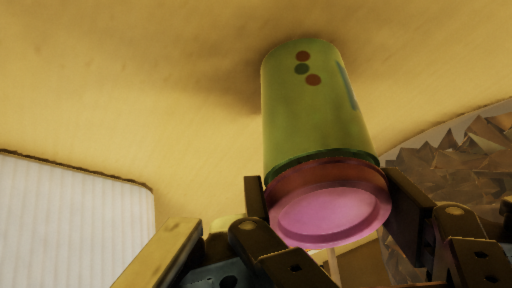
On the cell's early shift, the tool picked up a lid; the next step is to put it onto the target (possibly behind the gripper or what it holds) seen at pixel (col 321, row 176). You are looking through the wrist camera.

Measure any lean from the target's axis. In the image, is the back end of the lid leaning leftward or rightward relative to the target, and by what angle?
Rightward, 2°
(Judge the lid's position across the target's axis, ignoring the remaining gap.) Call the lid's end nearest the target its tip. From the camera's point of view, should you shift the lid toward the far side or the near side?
The near side
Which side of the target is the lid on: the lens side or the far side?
the far side
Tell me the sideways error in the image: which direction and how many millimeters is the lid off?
Left, 1 mm
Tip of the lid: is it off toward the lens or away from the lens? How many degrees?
Away from the lens, 12°
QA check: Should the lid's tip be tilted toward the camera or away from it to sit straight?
The tip should be tilted 12° toward the camera.
